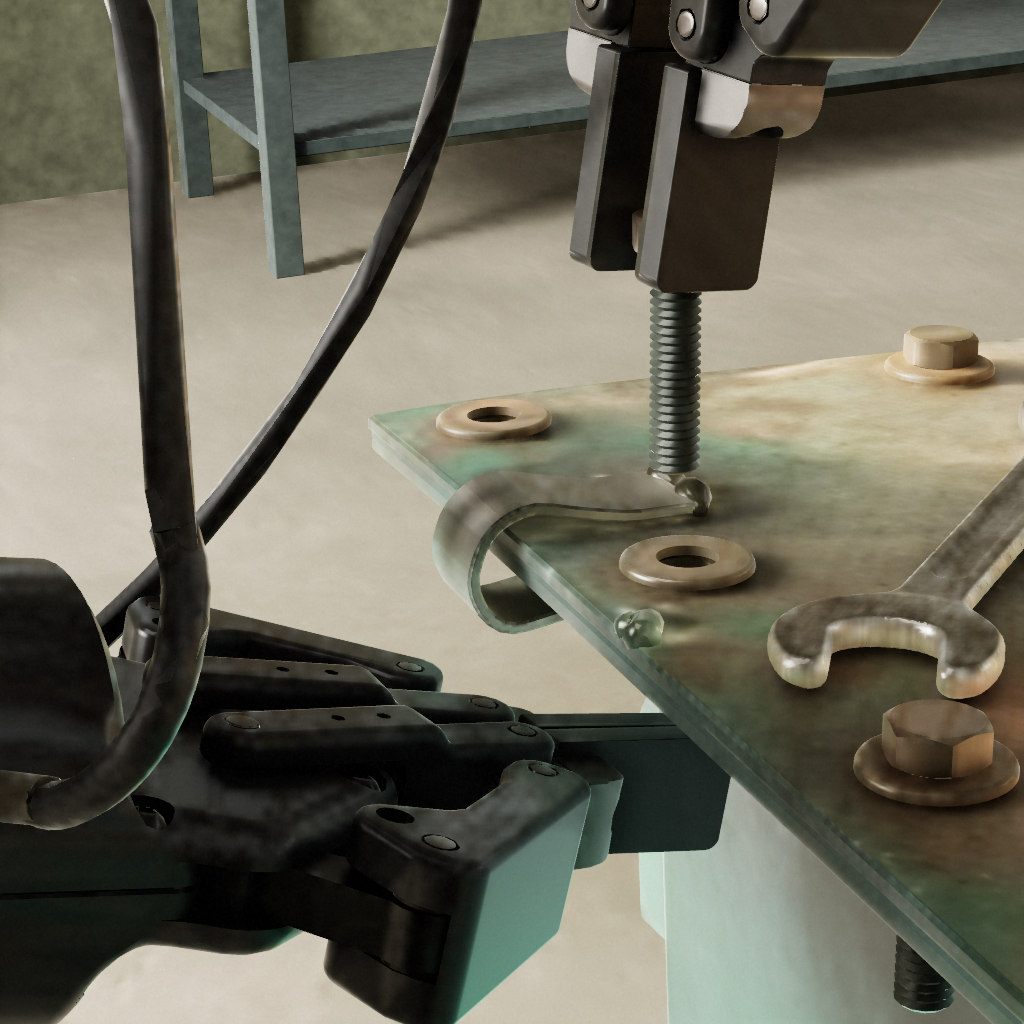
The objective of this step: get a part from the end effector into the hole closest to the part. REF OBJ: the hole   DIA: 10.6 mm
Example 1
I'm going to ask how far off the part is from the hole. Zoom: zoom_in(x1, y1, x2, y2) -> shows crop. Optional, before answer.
zoom_in(430, 220, 860, 650)
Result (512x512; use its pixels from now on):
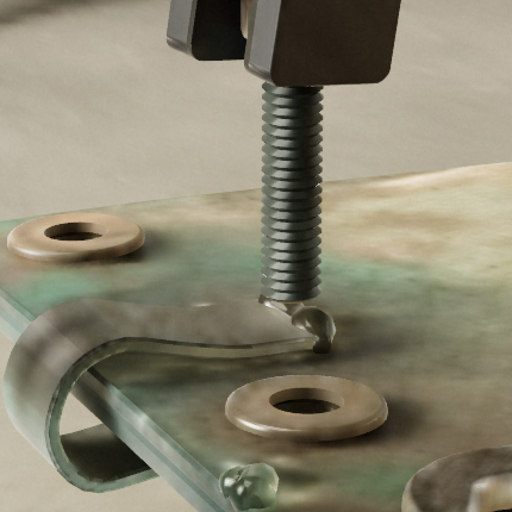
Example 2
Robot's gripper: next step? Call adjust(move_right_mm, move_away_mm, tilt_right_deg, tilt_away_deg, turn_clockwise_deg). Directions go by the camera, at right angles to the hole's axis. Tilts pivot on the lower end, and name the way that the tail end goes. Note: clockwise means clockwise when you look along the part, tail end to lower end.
adjust(2.6, -9.6, 0, 1, 0)
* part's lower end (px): (290, 295)
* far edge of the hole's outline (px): (306, 388)
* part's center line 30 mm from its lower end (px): (292, 101)
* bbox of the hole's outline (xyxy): [269, 388, 344, 414]
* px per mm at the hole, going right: 6.8
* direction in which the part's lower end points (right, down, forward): [0.01, 0.94, 0.35]
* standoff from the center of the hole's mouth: 13 mm
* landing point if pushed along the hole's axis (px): (289, 378)
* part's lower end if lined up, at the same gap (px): (308, 316)
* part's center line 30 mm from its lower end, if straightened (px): (294, 100)
